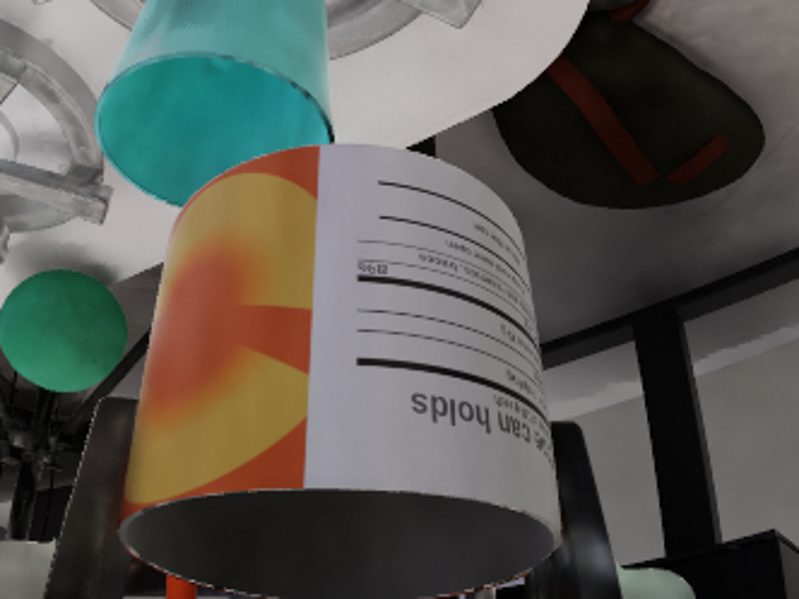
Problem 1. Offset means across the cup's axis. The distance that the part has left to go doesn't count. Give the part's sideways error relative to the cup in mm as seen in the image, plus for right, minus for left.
+28 mm

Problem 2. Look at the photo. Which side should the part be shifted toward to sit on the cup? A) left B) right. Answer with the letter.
A

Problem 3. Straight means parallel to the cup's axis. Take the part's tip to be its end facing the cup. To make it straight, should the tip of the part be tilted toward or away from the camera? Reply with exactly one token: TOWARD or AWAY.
TOWARD

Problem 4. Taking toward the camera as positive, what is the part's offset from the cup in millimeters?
-2 mm

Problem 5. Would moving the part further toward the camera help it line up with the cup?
Yes

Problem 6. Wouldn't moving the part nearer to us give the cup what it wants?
Yes
